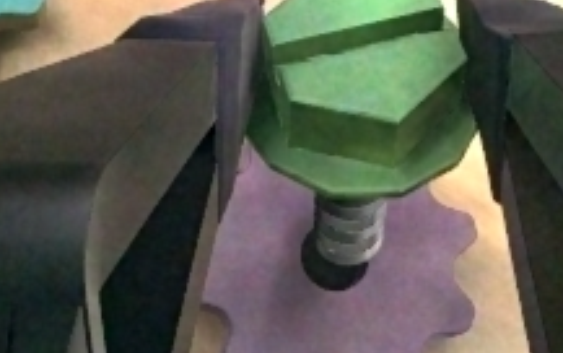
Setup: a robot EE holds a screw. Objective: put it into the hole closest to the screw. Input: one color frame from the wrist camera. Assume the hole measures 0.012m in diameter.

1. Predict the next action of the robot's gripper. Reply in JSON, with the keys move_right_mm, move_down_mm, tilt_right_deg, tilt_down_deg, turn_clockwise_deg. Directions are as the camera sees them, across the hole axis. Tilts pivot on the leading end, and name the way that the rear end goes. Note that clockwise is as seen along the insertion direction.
{"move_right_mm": -0.9, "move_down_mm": 2.3, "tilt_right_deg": 9, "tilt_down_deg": 17, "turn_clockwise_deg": 0}

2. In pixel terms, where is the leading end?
[344, 238]

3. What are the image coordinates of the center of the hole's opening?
[335, 255]

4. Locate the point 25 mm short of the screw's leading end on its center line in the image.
[350, 164]

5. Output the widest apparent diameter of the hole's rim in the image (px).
70

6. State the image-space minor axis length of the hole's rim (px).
67

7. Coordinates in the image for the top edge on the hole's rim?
[334, 221]

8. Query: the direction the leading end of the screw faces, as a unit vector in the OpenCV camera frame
[0.01, 0.60, 0.80]

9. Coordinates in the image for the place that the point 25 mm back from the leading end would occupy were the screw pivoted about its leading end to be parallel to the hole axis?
[379, 209]

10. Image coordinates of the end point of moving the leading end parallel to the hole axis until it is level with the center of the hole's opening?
[339, 242]

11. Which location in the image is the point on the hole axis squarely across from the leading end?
[339, 252]
